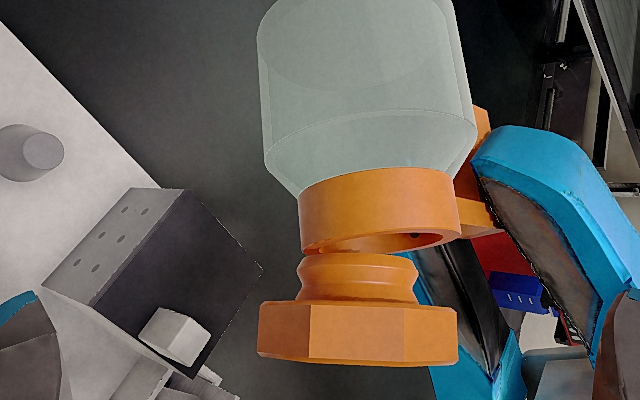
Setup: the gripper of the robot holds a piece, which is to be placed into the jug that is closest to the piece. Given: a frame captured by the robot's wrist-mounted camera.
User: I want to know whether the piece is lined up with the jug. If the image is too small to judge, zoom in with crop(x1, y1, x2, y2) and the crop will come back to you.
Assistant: crop(230, 50, 580, 400)
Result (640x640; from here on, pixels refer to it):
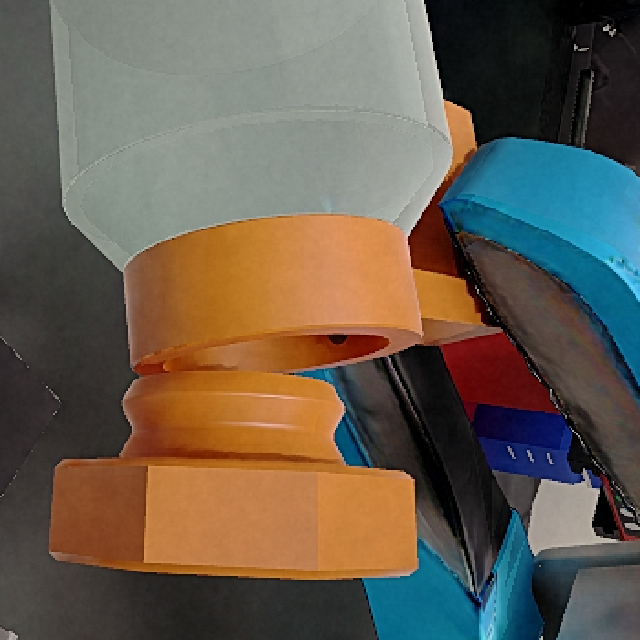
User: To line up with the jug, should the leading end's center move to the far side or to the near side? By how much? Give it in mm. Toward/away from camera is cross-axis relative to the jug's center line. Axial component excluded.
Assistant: far side, 1.1 mm
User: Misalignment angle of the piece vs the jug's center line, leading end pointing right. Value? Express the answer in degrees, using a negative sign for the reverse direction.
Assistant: 7
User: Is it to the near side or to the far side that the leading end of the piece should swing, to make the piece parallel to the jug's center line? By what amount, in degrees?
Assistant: near side, 2 deg
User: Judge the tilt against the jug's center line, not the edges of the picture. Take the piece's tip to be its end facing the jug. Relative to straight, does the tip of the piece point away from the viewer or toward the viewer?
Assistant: away
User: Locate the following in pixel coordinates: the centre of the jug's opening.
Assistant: (274, 356)
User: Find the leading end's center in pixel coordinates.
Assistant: (232, 386)
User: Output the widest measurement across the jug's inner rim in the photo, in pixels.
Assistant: 230 px
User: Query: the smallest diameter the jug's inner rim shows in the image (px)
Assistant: 34 px
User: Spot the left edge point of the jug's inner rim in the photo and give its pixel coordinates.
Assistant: (162, 369)
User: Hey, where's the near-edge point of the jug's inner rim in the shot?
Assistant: (276, 337)
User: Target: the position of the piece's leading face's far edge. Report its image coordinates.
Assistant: (235, 400)
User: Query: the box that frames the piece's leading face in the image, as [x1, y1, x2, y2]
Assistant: [127, 369, 339, 400]
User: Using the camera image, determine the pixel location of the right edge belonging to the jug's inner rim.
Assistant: (390, 344)
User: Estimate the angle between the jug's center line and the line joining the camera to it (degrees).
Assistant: 82 deg
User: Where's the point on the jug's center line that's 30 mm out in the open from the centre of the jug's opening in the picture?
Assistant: (303, 585)
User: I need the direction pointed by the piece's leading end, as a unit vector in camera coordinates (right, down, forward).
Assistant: [0.04, -0.96, 0.27]
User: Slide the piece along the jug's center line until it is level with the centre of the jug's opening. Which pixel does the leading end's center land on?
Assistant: (229, 360)
